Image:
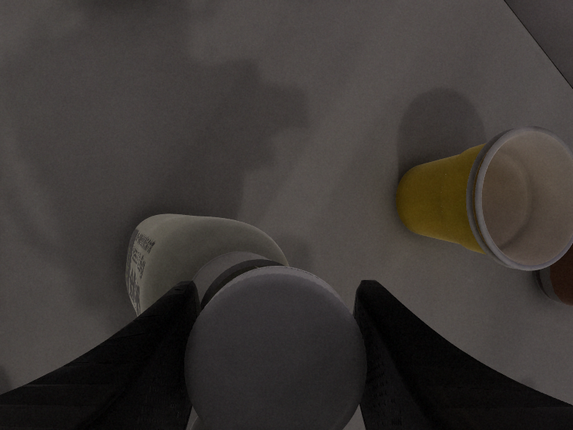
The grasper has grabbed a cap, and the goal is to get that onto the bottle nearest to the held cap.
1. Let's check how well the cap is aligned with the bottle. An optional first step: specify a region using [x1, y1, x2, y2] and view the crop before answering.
[130, 130, 430, 430]
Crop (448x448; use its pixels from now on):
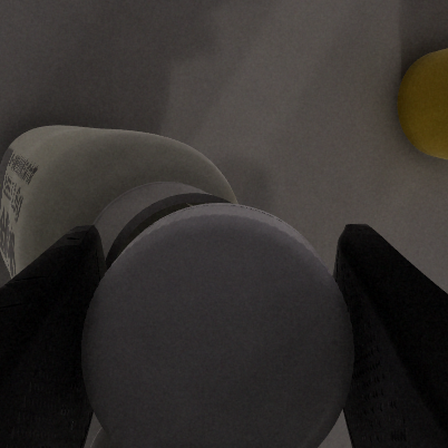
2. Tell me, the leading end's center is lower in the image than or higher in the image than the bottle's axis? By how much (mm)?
3 mm lower
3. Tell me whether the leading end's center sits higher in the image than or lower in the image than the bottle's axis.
lower
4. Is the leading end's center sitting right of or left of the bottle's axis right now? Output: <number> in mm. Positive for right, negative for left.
-1
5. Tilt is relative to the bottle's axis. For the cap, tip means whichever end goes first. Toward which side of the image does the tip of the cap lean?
Right
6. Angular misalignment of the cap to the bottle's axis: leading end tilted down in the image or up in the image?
down
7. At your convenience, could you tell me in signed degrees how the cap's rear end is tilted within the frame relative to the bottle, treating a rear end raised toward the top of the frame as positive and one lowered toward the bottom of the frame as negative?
+3°
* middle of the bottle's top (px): (190, 283)
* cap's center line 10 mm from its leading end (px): (218, 340)
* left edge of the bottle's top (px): (99, 292)
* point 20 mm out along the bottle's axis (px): (230, 311)
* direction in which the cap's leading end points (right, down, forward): [0.00, 0.03, 1.00]
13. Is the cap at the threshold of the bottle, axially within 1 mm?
no
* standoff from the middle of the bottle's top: 17 mm
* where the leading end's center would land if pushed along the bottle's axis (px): (187, 298)
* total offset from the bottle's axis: 3 mm
